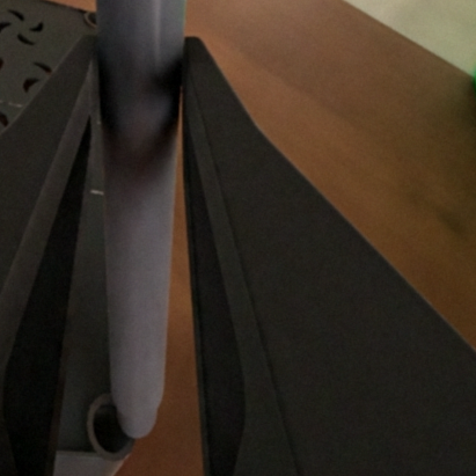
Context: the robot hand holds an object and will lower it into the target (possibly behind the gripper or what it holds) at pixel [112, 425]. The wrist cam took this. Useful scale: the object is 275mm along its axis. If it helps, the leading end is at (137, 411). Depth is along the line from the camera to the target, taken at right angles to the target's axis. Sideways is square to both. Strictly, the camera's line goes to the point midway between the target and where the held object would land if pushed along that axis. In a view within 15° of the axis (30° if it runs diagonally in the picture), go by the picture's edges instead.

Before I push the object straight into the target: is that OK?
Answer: Not yet. Tilt the object's back end 13 degrees to the right and 18 degrees further from the camera, pivoting on its leading end. Shift the object 3.4 mm to the left and 5.9 mm nearer to the camera. Then slide it straight in.

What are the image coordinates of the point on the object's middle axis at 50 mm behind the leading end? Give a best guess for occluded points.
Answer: (137, 331)

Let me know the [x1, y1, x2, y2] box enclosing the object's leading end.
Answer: [117, 386, 156, 438]

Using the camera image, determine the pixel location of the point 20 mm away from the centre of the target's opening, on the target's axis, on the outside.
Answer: (135, 392)

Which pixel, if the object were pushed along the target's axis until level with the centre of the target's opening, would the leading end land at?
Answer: (130, 420)

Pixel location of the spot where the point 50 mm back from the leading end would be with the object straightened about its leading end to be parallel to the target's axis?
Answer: (202, 321)
